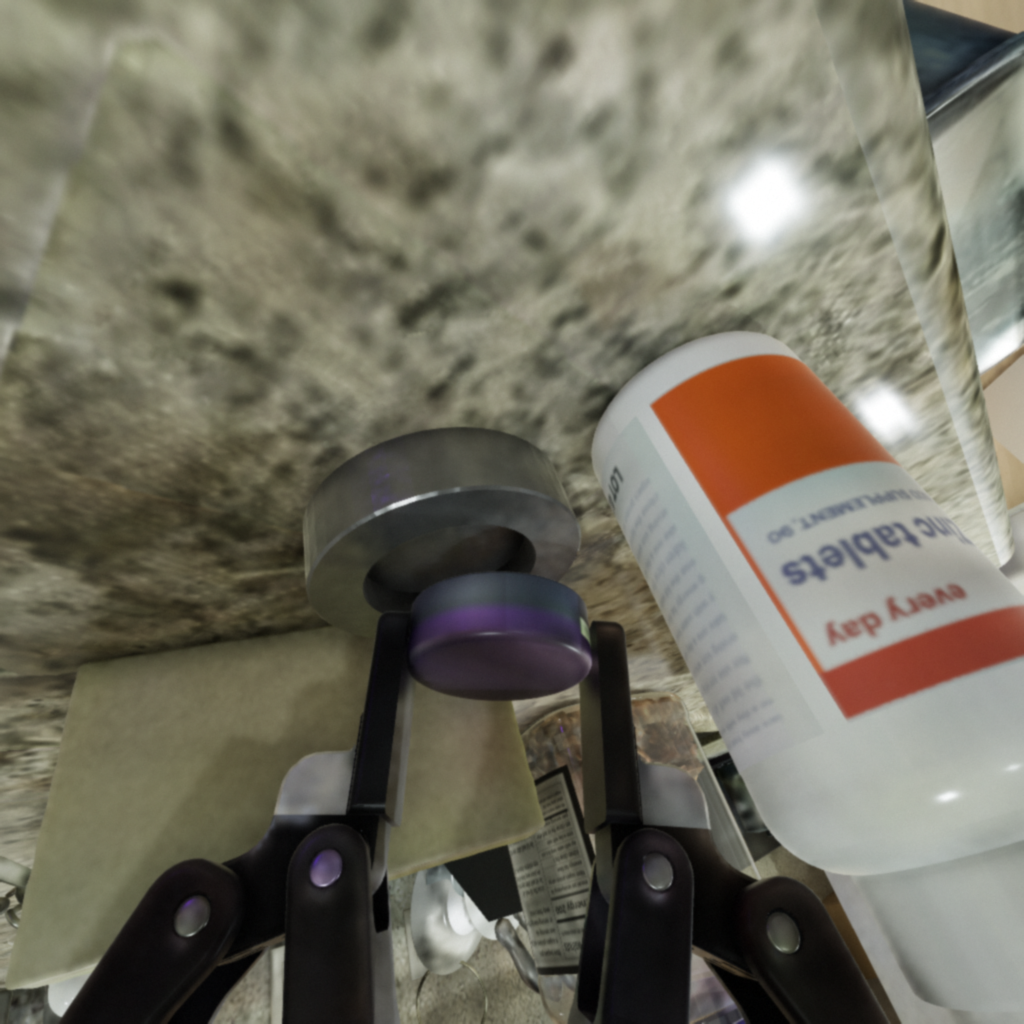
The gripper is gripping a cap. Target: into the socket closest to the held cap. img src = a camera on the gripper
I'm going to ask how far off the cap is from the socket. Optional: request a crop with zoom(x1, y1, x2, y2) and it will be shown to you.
zoom(330, 380, 700, 750)
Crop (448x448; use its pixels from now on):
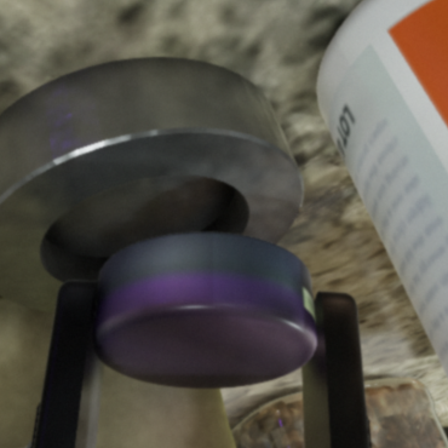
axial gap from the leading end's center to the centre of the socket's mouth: 12.0 mm

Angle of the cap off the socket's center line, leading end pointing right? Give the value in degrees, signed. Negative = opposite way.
15
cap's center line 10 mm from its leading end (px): [204, 335]
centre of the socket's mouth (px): [148, 239]
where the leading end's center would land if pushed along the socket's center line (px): [189, 229]

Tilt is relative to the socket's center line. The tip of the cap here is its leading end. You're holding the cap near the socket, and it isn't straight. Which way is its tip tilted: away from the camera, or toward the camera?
away

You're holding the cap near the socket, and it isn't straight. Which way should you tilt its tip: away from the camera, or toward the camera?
toward
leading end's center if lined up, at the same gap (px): [161, 294]
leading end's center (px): [205, 283]
